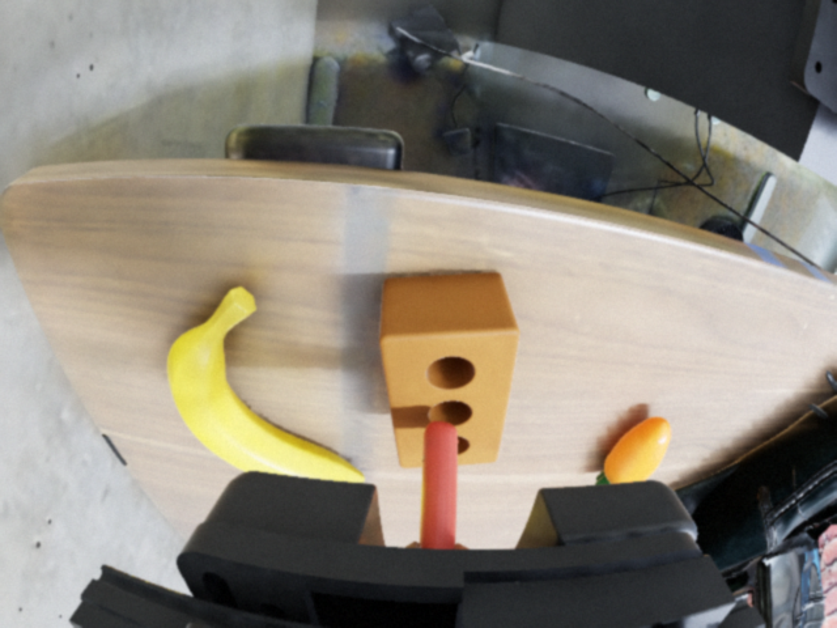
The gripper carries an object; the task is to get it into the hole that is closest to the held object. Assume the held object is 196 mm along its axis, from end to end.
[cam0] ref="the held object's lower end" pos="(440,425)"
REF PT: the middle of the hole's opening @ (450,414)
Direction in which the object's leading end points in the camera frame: [0.13, -0.64, 0.76]
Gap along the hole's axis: 5.9 mm
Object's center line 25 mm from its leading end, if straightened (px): (444,474)
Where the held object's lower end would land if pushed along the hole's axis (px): (440,415)
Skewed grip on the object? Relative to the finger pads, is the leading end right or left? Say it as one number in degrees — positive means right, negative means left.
4.4
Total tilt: 9.0°
